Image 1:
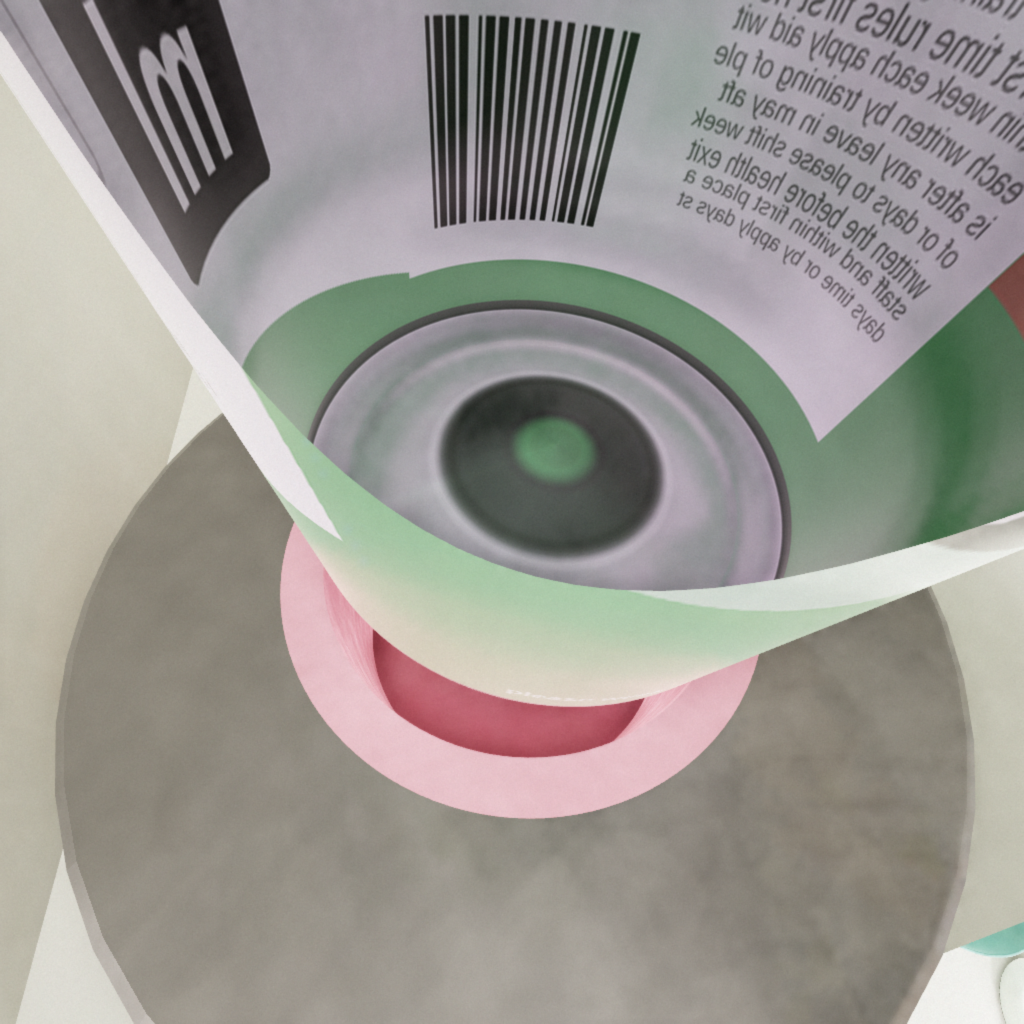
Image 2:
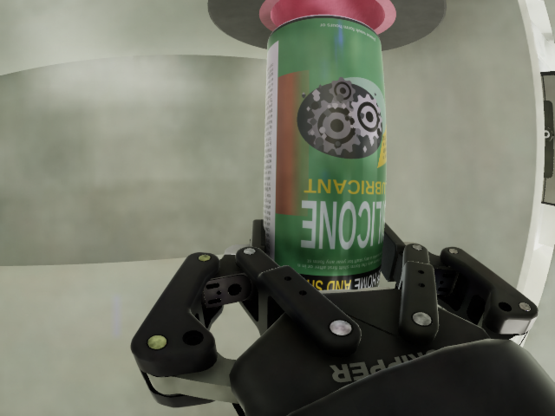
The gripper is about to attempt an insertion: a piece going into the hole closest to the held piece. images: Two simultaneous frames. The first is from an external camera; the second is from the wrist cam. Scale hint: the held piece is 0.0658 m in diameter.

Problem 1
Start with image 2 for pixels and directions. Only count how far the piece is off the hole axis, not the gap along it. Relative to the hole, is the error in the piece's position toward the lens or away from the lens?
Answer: Toward the lens

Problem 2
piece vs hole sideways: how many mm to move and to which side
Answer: 2.9 mm, right

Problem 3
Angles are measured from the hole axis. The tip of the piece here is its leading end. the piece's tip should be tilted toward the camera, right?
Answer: yes
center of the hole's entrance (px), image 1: (525, 536)
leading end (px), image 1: (550, 465)
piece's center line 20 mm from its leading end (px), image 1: (582, 354)
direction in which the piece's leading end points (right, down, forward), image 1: [-0.10, 0.51, 0.86]
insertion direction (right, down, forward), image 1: [-0.04, 0.57, 0.82]
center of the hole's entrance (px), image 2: (327, 17)
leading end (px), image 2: (324, 42)
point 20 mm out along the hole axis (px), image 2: (329, 46)
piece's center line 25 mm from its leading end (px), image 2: (325, 80)
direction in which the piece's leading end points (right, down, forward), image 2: [0.02, -1.00, -0.08]
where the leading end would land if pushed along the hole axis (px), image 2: (323, 16)
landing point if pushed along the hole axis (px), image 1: (539, 530)

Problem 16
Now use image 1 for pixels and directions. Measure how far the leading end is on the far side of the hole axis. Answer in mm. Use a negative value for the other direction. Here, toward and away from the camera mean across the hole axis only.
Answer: 1.8
